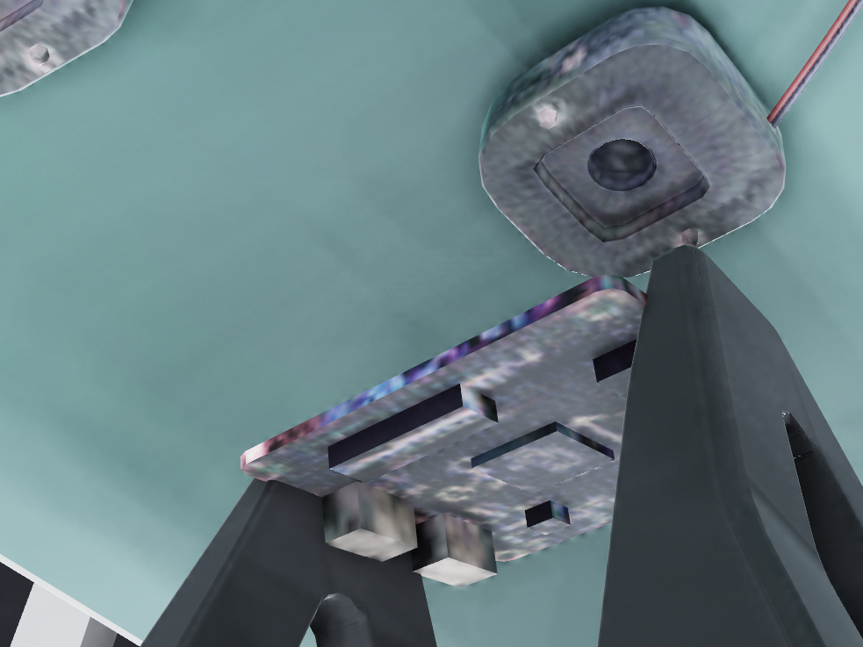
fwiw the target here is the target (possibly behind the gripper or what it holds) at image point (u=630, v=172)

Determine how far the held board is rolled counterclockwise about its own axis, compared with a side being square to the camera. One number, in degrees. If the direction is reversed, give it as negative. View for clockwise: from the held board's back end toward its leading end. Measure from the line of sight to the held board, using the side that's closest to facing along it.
31
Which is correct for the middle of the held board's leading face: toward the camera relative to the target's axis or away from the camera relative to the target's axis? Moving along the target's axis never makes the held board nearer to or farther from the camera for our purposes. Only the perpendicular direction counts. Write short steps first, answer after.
Leading end at [544, 433], target at [630, 172]
Gap along the axis ≈ 23.5 mm
Pushed straight on, it lands at [553, 253]
Its miss has a component of 81.7 px away from the camera
Scale that way ≈ 7.85 px/mm
Offset = 81.7 / 7.85 = 10.4 mm
Answer: away
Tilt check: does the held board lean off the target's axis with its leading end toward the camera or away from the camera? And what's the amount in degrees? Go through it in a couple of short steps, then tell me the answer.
If it were straight, the held board would be seen about 50° from end-on
It's seen about 65° from end-on
Its back end leans 65 - 50 = 15° away from the camera, so its leading end points toward the camera
Answer: toward, 15°
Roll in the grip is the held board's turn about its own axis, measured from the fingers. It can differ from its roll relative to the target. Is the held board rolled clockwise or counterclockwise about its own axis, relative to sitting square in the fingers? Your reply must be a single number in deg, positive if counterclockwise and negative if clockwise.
1
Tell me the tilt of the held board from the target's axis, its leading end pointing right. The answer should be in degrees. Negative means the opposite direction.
-11
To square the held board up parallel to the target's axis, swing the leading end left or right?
right
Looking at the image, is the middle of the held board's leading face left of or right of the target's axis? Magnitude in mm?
left, 7.2 mm
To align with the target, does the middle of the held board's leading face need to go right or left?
right
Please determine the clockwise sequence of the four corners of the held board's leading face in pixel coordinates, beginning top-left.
[232, 449], [608, 260], [831, 417], [501, 546]
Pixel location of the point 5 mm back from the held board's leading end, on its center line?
[552, 485]
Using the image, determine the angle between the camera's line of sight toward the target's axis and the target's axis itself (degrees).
39°
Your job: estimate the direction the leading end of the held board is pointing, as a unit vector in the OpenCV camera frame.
[-0.12, -0.86, 0.50]
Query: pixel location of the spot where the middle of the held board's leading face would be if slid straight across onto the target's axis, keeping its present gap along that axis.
[631, 354]
